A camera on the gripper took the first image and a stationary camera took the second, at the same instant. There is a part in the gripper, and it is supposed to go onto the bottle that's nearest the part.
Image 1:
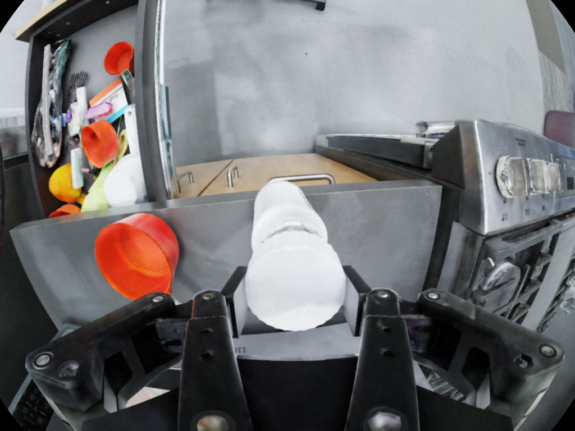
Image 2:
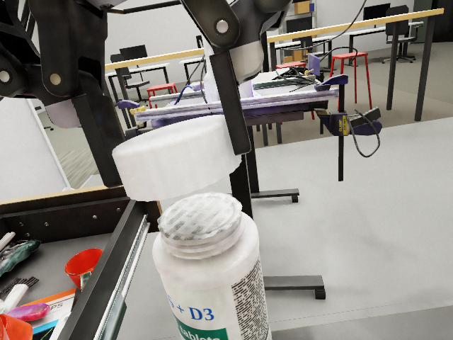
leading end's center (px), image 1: [294, 274]
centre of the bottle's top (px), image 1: [292, 252]
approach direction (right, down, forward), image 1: [-0.11, -0.34, 0.93]
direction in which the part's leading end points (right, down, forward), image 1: [0.00, -0.25, 0.97]
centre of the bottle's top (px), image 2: [199, 211]
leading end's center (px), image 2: [185, 173]
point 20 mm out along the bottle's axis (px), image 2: [190, 174]
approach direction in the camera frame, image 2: [0.15, 0.90, 0.42]
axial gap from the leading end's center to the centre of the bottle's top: 22 mm
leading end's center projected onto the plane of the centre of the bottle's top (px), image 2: [195, 214]
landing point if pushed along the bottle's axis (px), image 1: [289, 255]
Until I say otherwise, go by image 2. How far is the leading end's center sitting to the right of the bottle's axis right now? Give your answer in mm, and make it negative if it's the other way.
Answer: -2
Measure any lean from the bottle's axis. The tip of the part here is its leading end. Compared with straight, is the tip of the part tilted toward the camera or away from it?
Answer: The tip is tilted 7° toward the camera.
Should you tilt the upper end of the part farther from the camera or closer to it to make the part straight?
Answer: closer
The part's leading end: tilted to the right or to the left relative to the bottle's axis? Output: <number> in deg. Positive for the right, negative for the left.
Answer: +5
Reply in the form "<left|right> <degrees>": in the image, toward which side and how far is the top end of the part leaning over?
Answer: left 5
